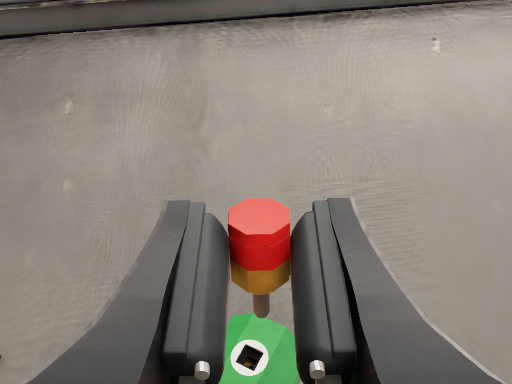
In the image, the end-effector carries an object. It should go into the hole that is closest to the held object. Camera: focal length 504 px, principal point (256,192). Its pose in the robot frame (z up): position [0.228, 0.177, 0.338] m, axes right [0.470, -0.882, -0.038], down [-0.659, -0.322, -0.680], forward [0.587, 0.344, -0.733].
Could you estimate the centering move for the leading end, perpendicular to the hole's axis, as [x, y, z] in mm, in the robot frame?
[-1.9, 4.7, 0.0]
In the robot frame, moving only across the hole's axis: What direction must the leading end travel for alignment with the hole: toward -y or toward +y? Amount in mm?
+y, 4.7 mm
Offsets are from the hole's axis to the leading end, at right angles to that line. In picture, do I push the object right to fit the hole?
No
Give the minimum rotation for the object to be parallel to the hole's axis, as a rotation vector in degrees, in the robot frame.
[6, -12, 0]
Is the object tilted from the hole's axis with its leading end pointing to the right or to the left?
Left
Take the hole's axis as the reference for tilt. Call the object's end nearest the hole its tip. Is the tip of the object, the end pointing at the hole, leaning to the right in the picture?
No
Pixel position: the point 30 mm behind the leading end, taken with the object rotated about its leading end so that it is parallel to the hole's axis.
(258,255)
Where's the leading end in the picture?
(261,314)
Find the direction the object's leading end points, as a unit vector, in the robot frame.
[-0.21, -0.10, -0.97]
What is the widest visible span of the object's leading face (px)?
15 px
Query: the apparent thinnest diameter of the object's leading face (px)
11 px
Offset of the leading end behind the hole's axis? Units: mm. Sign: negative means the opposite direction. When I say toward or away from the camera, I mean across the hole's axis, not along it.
-0.9
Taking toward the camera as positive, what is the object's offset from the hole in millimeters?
0.9 mm
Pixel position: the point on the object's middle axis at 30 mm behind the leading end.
(259,236)
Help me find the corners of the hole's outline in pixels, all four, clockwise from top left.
(245,345), (262,353), (253,369), (236,361)
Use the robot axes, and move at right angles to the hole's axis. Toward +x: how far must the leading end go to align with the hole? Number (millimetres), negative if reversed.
-1.9
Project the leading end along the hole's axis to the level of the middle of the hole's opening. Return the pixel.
(264,358)
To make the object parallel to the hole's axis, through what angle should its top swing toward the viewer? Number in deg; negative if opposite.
13
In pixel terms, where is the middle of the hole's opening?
(249,357)
